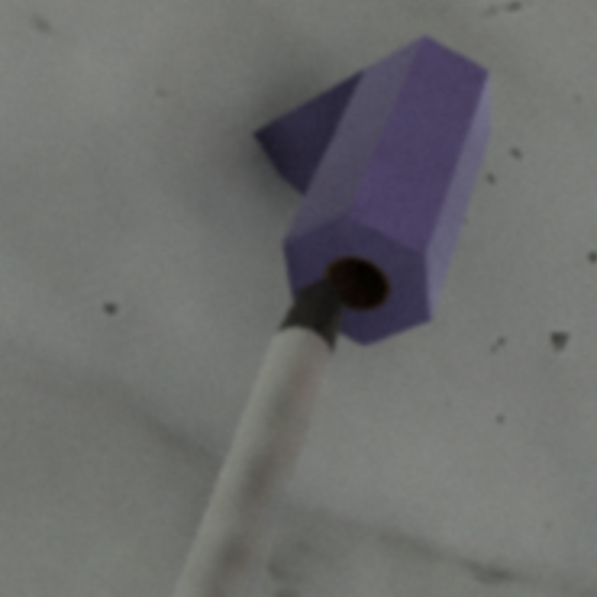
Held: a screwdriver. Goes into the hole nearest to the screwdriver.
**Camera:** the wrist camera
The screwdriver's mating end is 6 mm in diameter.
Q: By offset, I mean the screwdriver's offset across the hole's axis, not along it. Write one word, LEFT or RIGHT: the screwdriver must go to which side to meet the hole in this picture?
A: RIGHT
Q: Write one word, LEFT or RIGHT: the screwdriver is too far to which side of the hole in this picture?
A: LEFT
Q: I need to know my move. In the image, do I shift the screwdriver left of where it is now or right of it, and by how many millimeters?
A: Right of it, 3 mm
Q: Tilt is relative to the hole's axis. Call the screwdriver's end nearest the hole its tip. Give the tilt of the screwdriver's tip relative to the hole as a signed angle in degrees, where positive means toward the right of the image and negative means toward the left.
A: -2°
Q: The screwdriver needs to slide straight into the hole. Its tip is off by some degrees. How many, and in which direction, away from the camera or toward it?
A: 6 degrees, away from the camera.
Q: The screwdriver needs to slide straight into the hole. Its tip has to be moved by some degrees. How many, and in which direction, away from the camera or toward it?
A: 6 degrees, toward the camera.
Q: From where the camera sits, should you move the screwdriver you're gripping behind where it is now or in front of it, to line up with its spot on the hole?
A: Behind
